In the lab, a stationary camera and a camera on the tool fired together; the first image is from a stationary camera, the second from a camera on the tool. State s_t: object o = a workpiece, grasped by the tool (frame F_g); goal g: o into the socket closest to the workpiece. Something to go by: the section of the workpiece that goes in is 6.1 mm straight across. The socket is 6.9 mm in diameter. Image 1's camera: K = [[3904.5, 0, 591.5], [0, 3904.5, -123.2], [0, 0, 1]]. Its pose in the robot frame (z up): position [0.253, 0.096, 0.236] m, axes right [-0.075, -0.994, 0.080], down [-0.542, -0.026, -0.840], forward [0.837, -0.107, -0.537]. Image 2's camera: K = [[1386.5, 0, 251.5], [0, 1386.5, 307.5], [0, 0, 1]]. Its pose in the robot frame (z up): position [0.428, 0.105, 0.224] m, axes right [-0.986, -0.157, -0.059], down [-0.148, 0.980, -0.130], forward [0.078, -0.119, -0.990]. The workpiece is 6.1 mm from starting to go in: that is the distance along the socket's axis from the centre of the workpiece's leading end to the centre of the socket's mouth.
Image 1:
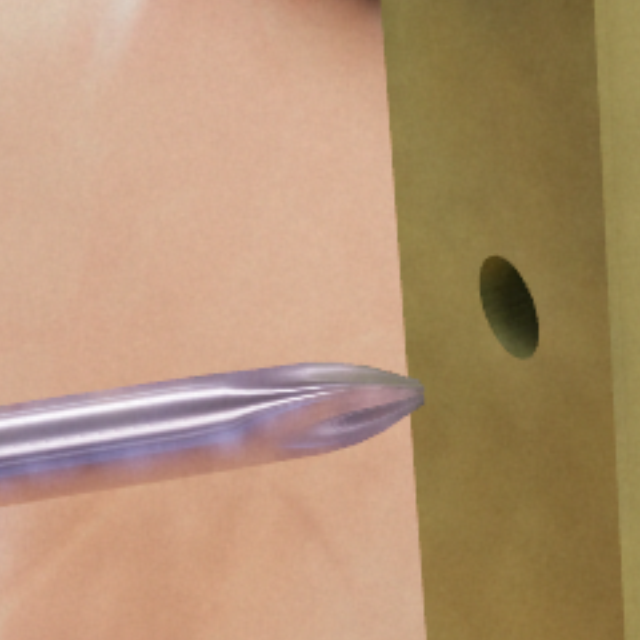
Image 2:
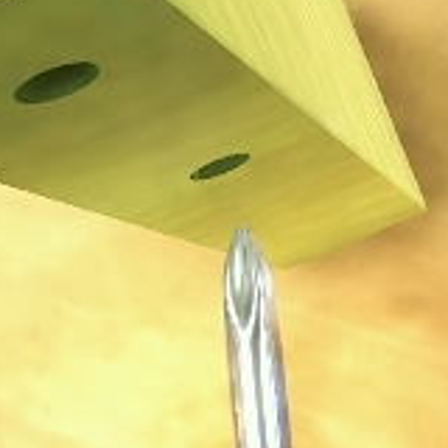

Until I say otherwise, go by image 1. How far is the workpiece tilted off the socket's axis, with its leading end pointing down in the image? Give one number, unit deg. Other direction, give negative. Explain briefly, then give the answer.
Leading end at [421, 391]
20 mm back along its center line: [110, 440]
If it were straight, that would be at [141, 495]
The difference has a component of 62.8 px up in the image
At about 16.51 px/mm, that's 62.8 / 16.51 = 3.8 mm
Its tail end leans asin(3.8 / 20) = 11° that way, so its leading end points down in the image
Answer: 11
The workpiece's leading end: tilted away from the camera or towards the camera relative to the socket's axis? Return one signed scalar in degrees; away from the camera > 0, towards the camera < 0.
-11
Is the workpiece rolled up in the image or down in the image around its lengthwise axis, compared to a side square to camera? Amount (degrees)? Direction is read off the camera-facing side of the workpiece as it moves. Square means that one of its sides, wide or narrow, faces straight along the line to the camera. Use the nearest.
down, 26 degrees
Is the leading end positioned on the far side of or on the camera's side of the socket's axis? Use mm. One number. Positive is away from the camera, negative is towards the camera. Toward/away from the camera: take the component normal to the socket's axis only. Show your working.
Image 1: leading end at [421, 391], socket at [508, 307]
Image 2: leading end at [242, 228], socket at [220, 167]
Let g be the gap along the axis, d the offset away from image 1's camera, and s the offset downward in image 1
s ≈ 3.1 mm
In image 1 it looks 6.9 mm out along the axis: 0.89 g + 0.46 d = 6.9
In image 2 it looks -0.1 mm across the axis (right is positive): -0.71 d + 0.71 s = -0.1
Solving: g = 6.1 mm, d = 3.2 mm
Answer: 3.2
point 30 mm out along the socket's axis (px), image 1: [85, 460]
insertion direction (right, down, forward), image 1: [0.83, -0.25, 0.51]
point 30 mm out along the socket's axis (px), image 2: [321, 431]
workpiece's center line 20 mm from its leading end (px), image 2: [260, 411]
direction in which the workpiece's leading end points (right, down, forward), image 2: [-0.10, -0.99, 0.14]
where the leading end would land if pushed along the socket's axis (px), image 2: [222, 176]
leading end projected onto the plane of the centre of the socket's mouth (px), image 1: [503, 361]
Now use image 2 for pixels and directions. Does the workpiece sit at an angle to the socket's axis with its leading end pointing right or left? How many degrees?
right, 15 degrees
